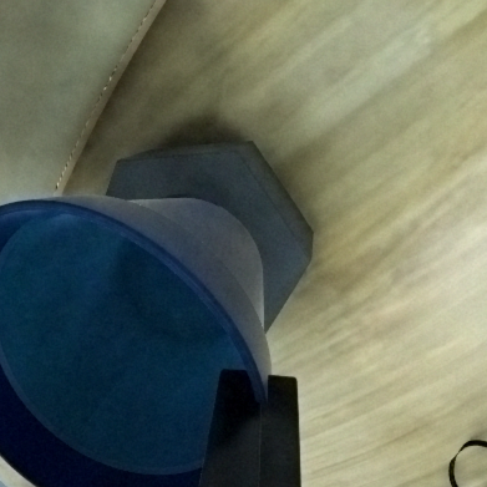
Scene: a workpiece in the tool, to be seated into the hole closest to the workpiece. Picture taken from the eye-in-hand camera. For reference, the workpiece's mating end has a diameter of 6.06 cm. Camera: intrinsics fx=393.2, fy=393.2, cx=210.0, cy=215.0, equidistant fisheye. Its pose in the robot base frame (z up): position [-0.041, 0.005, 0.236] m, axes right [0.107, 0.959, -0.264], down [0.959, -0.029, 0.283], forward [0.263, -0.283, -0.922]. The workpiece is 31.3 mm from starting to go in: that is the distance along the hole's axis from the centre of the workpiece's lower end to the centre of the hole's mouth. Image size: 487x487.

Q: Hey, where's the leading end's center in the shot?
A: [188, 272]
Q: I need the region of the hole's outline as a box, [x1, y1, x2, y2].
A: [126, 194, 254, 319]
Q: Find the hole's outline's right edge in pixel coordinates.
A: [255, 268]
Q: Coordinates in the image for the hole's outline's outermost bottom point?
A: [188, 319]
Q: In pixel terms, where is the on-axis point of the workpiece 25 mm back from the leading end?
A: [165, 296]
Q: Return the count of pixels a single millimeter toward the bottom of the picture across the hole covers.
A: 2.0
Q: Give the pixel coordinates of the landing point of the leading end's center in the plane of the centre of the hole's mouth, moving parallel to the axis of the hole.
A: [210, 242]
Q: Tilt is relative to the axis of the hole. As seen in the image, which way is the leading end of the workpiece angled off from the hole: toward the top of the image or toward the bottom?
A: bottom
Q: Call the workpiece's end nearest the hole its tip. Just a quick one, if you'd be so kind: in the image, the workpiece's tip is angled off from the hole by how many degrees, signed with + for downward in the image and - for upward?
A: +7°
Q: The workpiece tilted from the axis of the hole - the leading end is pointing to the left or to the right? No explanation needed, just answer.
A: Left
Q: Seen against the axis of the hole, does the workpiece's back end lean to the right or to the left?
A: Right
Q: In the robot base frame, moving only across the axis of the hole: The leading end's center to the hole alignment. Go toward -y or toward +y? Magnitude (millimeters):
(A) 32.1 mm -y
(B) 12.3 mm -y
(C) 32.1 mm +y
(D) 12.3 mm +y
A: B
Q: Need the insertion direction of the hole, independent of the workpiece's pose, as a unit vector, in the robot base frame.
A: [0.00, 0.00, -1.00]
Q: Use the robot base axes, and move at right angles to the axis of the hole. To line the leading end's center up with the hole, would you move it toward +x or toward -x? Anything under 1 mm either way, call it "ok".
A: +x
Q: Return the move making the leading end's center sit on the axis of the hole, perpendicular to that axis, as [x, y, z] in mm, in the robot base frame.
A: [8.7, -12.3, 0.0]
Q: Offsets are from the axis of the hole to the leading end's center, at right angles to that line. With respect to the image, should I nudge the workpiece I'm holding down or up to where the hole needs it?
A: down
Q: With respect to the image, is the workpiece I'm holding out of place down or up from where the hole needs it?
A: up
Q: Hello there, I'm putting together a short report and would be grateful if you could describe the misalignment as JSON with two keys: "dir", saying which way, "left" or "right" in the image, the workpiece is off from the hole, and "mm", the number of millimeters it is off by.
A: {"dir": "right", "mm": 11.2}
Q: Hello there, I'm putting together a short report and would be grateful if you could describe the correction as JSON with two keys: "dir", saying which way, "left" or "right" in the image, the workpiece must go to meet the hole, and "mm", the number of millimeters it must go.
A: {"dir": "left", "mm": 11.2}
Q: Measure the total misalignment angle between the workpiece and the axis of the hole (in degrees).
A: 7 degrees
